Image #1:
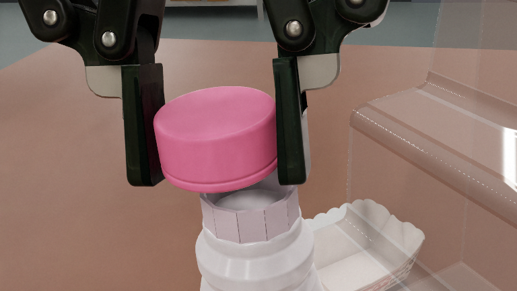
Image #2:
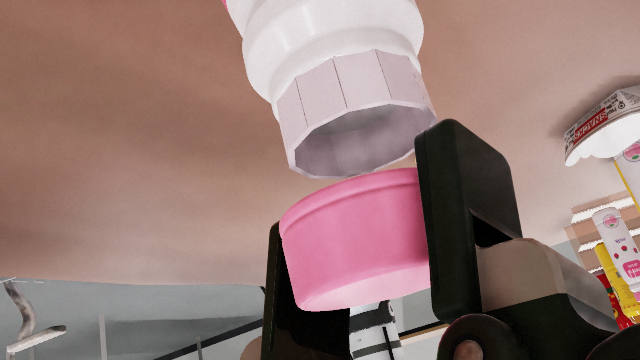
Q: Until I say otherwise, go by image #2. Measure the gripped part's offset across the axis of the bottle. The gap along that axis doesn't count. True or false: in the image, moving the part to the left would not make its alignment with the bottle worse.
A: False
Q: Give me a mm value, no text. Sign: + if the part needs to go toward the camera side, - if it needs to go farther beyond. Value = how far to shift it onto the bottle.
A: 7
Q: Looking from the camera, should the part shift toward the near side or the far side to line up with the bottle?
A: Near side
